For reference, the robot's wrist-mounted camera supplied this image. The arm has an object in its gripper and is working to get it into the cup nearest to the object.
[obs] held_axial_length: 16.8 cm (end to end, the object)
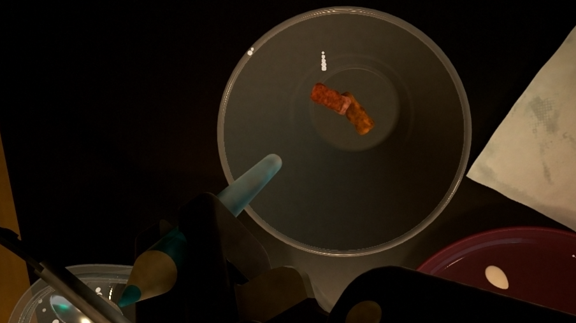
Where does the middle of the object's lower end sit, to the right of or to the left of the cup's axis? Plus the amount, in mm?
26 mm left
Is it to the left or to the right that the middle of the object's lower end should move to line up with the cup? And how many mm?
26 mm right
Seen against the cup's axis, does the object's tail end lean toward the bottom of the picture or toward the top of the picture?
Up
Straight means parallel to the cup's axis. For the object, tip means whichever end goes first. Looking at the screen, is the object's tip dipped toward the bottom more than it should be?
Yes
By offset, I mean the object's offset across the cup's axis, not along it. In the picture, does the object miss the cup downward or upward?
It misses downward in the picture.
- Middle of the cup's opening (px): [339, 135]
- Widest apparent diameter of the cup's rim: 243 px
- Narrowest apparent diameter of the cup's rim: 239 px
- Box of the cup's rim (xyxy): [222, 12, 465, 252]
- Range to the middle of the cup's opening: 24.8 cm
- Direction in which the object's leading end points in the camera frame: [0.15, -0.15, 0.98]
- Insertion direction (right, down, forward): [0.18, -0.18, 0.97]
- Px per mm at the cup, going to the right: 2.6
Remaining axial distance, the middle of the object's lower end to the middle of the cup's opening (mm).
Hard to tell when looking along the axis: about 0 to 7 mm. A side view would settle it.
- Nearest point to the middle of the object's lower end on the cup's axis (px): [339, 136]
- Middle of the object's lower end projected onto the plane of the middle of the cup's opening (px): [274, 161]
